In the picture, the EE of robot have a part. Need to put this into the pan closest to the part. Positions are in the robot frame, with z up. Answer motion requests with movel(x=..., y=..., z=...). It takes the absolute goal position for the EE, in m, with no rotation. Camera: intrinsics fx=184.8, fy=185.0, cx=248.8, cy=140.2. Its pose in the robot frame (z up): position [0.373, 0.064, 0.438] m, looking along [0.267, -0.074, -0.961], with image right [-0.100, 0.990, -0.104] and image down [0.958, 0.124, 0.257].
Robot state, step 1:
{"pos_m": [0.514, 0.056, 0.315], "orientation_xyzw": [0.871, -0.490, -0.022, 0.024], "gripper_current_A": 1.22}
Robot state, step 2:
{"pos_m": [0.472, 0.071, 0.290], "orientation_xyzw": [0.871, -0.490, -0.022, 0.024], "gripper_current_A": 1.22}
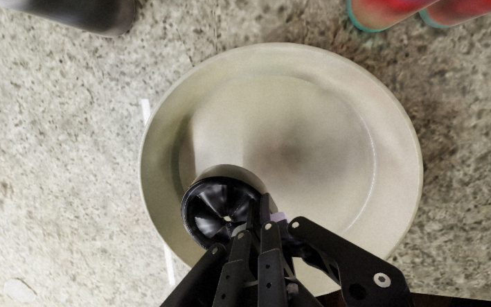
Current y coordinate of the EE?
0.071
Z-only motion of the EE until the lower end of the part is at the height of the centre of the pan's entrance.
movel(x=0.472, y=0.071, z=0.290)
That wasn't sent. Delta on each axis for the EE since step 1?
[-0.042, 0.015, -0.025]
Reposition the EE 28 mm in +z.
movel(x=0.472, y=0.071, z=0.318)
